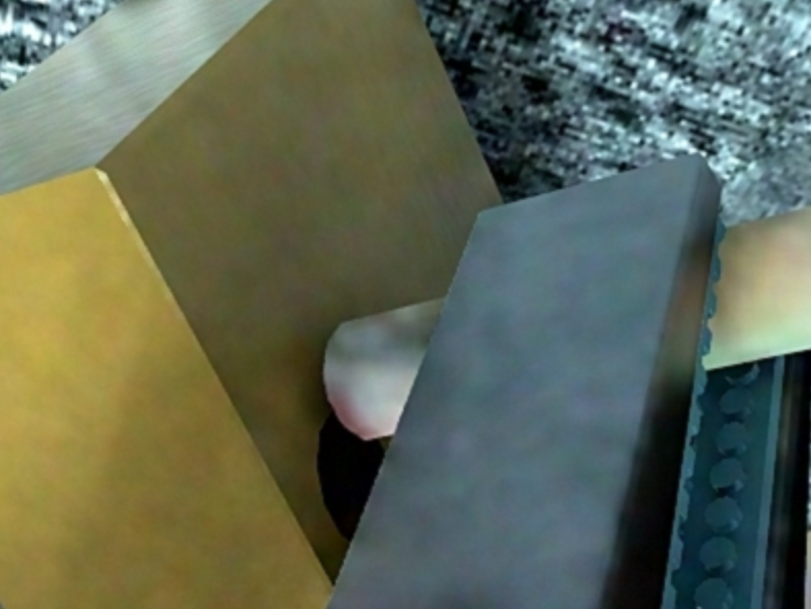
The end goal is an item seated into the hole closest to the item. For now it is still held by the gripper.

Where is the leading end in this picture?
(352, 382)

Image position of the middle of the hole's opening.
(355, 476)

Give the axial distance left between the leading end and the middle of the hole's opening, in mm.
2 mm

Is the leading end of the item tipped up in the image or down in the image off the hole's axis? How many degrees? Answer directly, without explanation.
0°

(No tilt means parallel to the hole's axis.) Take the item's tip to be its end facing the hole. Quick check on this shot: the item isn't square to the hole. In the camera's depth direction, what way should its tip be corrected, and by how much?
Toward the camera, 6°

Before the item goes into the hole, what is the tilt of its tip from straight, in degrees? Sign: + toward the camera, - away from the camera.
-6°

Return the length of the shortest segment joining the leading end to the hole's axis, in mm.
10 mm
